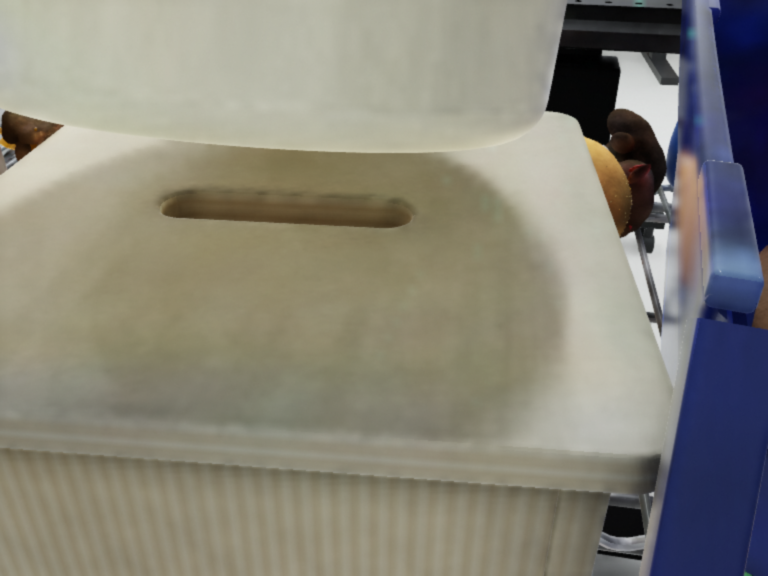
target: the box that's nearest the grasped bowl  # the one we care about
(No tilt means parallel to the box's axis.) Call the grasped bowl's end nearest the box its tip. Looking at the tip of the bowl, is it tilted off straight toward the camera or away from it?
Toward
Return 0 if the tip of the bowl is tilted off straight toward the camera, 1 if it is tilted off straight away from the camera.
0
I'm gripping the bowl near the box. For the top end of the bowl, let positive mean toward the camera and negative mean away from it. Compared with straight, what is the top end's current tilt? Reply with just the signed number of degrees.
-13
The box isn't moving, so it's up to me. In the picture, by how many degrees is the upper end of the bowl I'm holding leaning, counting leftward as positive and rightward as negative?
-7°
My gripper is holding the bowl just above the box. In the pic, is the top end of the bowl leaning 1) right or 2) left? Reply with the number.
1
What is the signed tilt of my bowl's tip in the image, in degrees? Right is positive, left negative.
-7°
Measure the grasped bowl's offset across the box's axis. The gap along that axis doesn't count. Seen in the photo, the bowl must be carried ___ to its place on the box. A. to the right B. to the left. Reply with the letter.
A
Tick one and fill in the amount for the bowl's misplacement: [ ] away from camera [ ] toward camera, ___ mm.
Away from camera, 1.4 mm
